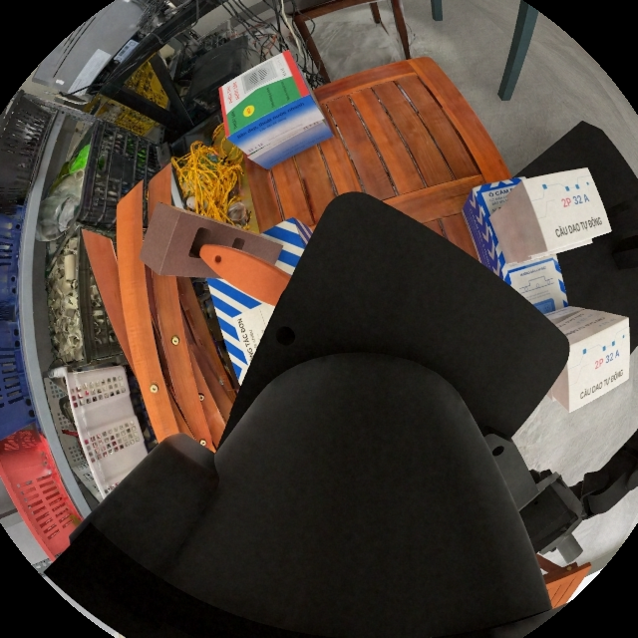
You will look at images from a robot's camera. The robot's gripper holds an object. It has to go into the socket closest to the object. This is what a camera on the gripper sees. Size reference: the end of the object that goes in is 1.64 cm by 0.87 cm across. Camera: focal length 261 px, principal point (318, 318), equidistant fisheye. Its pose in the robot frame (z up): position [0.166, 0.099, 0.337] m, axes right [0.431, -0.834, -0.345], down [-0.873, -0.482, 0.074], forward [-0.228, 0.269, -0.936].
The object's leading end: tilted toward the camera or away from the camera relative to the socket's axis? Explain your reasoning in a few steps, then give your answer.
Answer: If it were straight, the object would be seen about 45° from end-on
It's seen about 59° from end-on
Its tail end leans 59 - 45 = 14° away from the camera, so its leading end points toward the camera
So: Toward
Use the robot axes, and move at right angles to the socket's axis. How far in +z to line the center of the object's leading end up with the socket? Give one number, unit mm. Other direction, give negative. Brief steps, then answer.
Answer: Move down in the image ≈ -2.6 mm, along [-0.98, 0.00, 0.21]
Move away from the camera ≈ -2.2 mm, along [-0.21, 0.00, -0.98]
z: -2.6 × 0.21 + -2.2 × -0.98 = 1.6 mm
So: 1.6
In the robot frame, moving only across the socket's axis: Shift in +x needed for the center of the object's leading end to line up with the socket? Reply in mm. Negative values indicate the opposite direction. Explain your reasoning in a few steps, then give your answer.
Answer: Move down in the image ≈ -2.6 mm, along [-0.98, 0.00, 0.21]
Move away from the camera ≈ -2.2 mm, along [-0.21, 0.00, -0.98]
x: -2.6 × -0.98 + -2.2 × -0.21 = 3.0 mm
So: 3.0
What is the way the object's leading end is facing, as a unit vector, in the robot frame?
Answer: [0.03, 0.97, 0.26]
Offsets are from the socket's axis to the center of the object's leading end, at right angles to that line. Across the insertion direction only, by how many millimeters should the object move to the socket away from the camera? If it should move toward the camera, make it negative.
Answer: -2.2 mm
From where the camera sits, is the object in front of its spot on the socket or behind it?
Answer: behind
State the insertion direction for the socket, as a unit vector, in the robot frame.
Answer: [0.00, 1.00, 0.00]
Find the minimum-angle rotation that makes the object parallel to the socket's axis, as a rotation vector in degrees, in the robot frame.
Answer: [-15, 0, 1]
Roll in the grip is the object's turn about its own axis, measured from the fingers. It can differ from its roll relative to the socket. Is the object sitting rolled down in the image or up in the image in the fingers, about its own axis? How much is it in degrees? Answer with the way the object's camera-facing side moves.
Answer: 0°
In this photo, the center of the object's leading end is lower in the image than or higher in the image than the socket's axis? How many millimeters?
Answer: Lower, 2.6 mm
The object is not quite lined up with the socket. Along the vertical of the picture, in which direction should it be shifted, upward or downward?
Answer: Upward
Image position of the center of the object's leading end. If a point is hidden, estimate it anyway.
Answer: (202, 249)
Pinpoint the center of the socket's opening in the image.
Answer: (200, 243)
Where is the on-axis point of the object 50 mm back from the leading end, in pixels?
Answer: (267, 282)
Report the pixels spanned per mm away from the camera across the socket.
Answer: 1.1
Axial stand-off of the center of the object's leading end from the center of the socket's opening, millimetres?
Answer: 2.7 mm
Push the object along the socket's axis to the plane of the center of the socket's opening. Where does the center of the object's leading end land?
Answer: (200, 247)
